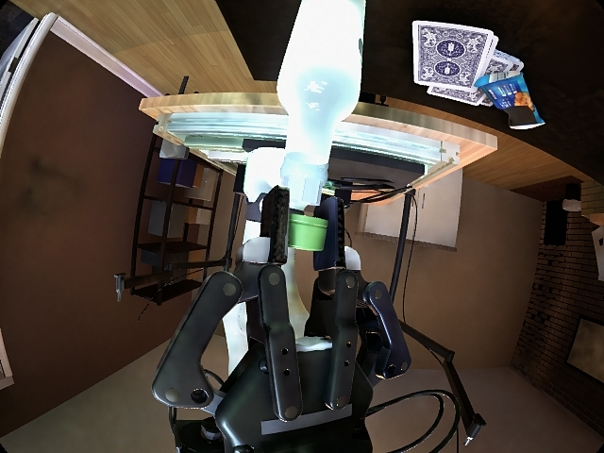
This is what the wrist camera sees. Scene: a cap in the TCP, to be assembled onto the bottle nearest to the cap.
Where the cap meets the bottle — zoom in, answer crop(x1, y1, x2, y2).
crop(260, 170, 360, 270)
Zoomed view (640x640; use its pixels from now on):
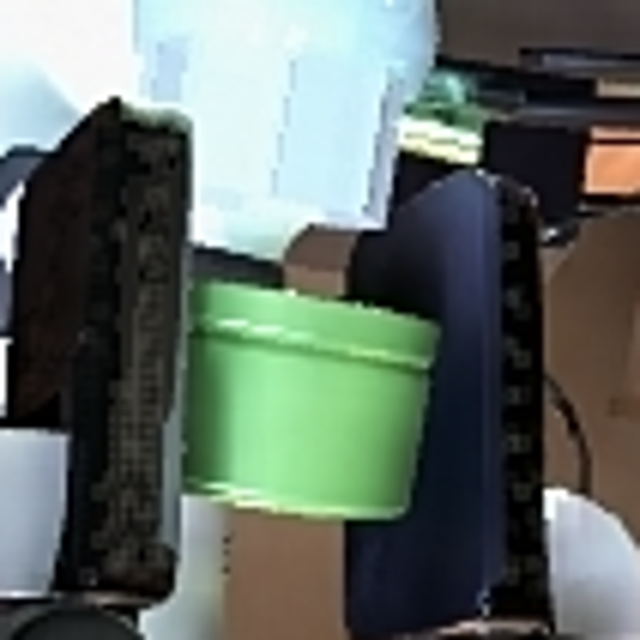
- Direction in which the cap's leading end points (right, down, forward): [0.16, -0.99, 0.00]

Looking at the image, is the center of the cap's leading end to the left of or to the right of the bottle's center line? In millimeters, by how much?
3 mm right
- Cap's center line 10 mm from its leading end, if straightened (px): [252, 418]
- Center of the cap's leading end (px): [272, 297]
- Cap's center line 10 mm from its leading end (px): [252, 418]

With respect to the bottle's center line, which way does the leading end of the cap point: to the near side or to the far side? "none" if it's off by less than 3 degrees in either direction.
none

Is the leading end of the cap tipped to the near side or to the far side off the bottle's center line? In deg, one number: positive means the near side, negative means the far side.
-1

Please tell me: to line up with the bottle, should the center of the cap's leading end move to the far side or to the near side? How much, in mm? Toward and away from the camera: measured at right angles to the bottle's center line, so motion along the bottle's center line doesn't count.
Unclear from this view: somewhere between 2 mm to the near side and 23 mm to the far side. I'd look again from closer, or from another side.
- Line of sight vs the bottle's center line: 85 degrees
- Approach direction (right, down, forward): [0.16, -0.99, -0.01]
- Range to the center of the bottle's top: 13.7 cm
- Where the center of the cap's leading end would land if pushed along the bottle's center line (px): [287, 207]
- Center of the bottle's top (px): [253, 204]
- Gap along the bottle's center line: 7 mm
